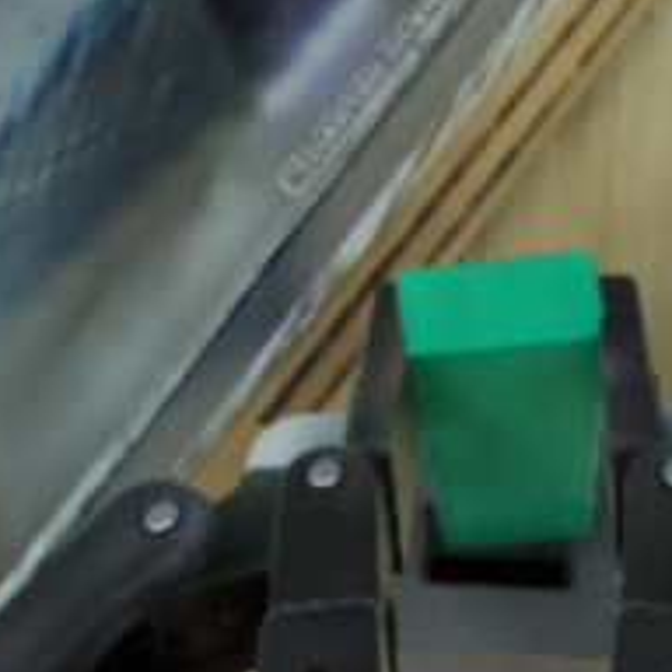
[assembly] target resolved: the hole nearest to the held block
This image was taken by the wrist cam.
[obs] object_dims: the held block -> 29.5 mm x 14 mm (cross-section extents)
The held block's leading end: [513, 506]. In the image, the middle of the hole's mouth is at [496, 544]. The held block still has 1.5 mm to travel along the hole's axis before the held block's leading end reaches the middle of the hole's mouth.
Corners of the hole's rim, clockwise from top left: [422, 501], [572, 508], [575, 590], [418, 582]
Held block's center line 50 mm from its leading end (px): [506, 409]
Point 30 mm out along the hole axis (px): [496, 495]
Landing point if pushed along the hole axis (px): [513, 509]
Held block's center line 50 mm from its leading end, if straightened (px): [515, 411]
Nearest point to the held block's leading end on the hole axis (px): [496, 542]
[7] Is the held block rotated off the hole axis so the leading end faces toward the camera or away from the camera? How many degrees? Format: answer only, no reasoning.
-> 0°
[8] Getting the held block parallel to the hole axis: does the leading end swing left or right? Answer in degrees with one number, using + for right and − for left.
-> -2
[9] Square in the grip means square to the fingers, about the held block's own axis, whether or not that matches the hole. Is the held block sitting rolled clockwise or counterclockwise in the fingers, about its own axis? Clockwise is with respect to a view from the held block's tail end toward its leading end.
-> Counterclockwise
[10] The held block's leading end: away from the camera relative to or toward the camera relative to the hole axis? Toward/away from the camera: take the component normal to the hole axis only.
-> Away
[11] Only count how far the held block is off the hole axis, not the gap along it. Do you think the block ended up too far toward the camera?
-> No
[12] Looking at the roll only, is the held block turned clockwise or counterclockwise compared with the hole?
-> Counterclockwise
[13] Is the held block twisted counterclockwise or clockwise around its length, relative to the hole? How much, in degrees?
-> Counterclockwise, 7°
